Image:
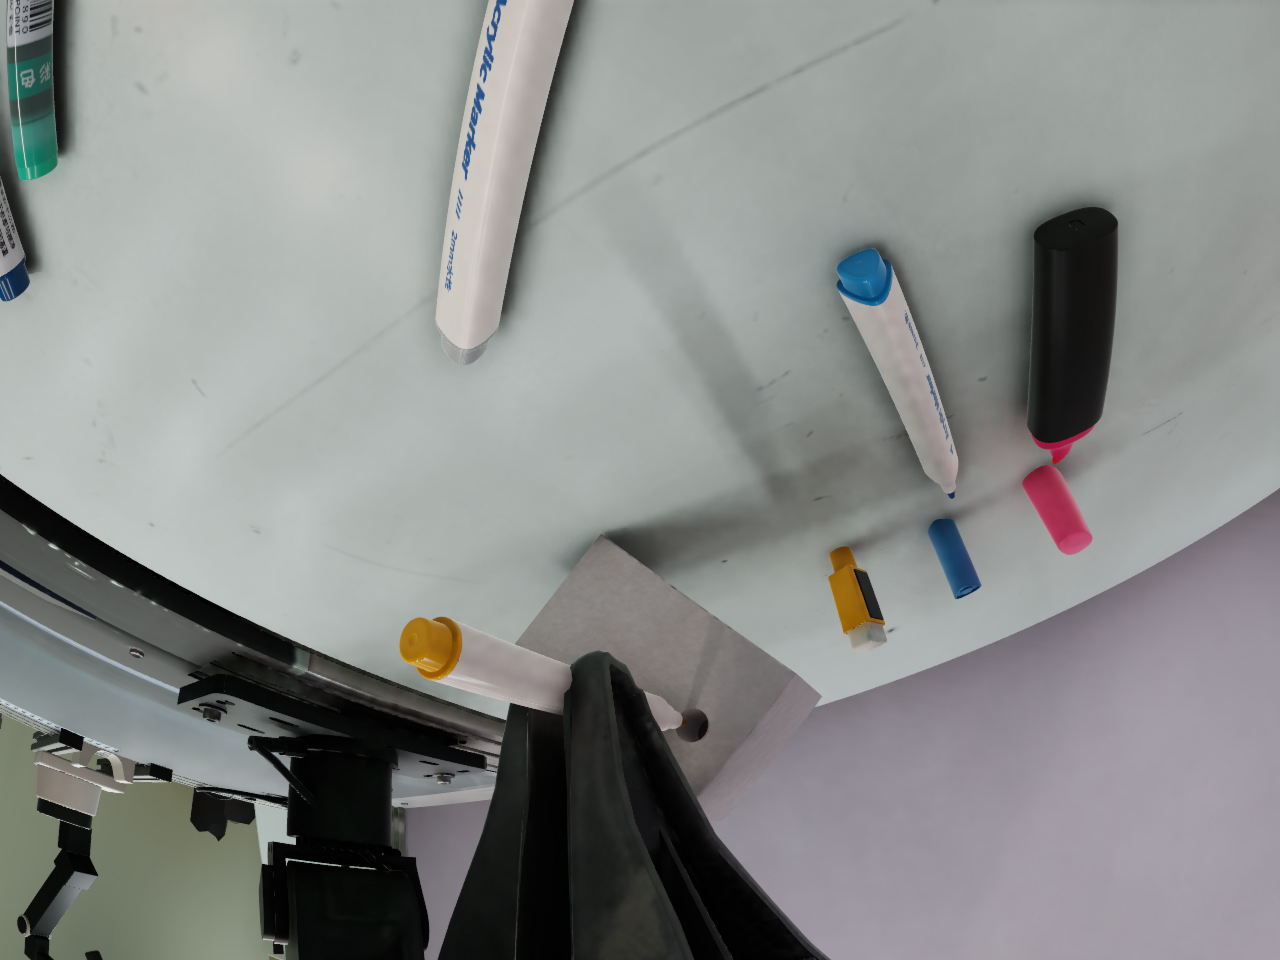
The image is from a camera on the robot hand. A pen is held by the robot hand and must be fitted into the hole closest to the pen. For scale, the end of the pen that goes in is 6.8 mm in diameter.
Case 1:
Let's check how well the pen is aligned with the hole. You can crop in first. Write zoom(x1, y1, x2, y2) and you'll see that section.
zoom(630, 670, 730, 770)
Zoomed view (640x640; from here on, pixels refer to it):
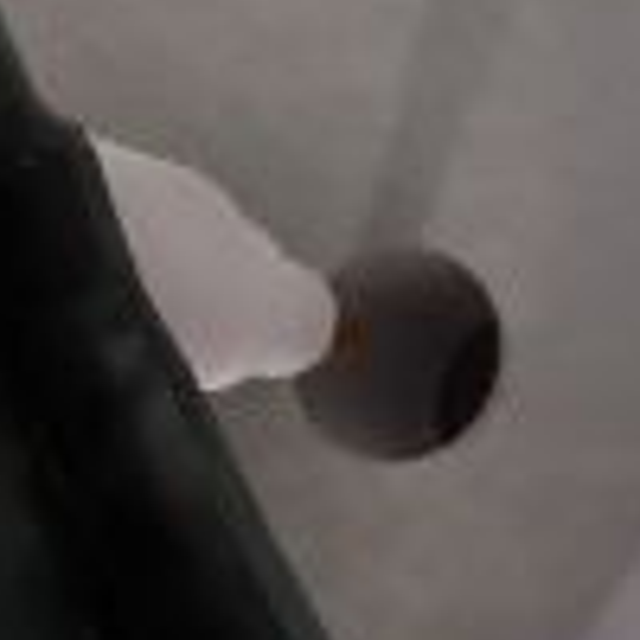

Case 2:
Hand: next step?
Swing the pen's rear end 2.8° toward the top of the picture, pivoting on its leading end. Shift the pen 2.3 mm toward the viewer. Then slide it straight in.

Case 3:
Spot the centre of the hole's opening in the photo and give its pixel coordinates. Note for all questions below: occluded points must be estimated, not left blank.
(395, 353)

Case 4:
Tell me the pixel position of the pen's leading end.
(341, 333)

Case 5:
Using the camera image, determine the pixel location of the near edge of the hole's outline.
(493, 388)

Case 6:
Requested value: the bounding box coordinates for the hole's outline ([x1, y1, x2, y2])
[292, 244, 500, 462]

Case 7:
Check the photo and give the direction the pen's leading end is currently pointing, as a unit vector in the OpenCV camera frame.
[0.47, 0.45, 0.76]

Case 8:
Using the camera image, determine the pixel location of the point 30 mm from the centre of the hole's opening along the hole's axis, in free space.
(30, 216)

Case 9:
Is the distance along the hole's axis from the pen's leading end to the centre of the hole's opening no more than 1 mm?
yes

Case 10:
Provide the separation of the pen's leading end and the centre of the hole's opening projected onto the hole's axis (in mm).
0.6
